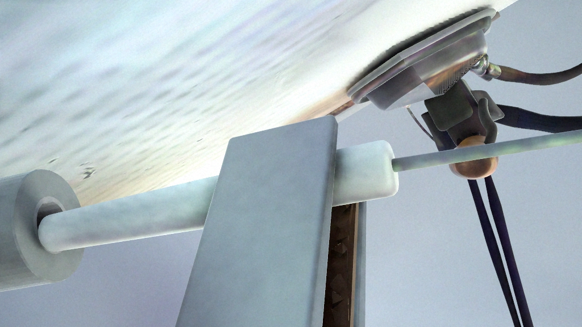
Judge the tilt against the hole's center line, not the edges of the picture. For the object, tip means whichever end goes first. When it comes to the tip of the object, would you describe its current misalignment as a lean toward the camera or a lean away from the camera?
Away

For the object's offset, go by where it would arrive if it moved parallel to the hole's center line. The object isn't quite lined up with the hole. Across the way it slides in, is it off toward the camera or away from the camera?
toward

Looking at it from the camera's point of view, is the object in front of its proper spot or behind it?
front

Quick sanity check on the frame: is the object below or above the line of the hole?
Below
